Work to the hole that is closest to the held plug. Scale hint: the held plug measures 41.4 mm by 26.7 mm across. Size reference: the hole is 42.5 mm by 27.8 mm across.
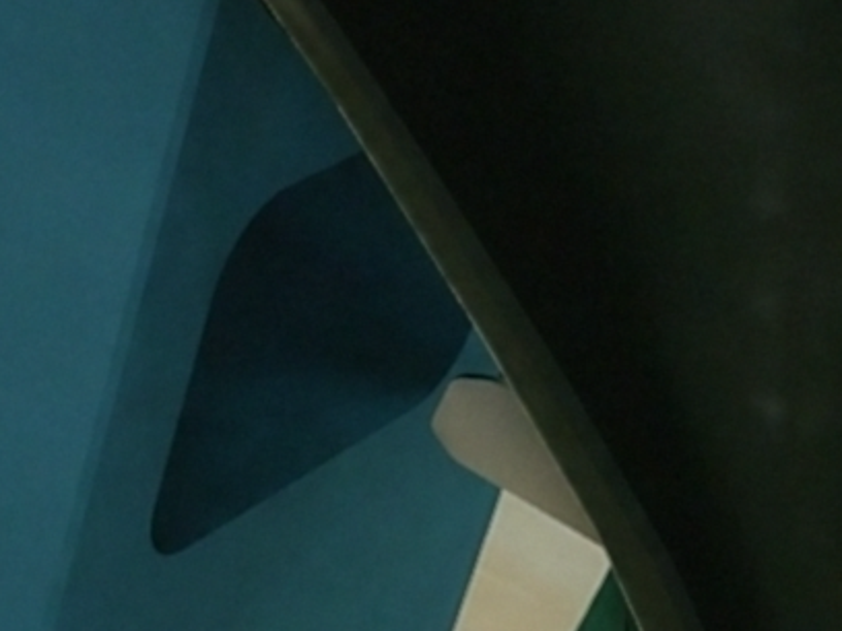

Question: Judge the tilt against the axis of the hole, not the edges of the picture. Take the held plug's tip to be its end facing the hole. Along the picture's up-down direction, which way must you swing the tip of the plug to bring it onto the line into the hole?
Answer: Downward
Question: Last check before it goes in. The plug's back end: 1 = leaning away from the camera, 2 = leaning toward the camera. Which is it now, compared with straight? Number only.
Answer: 1
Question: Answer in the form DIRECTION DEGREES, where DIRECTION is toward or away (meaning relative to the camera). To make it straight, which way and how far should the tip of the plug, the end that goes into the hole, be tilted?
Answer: away 8.0
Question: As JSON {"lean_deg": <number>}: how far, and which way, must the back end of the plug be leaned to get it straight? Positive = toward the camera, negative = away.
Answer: {"lean_deg": 8.0}
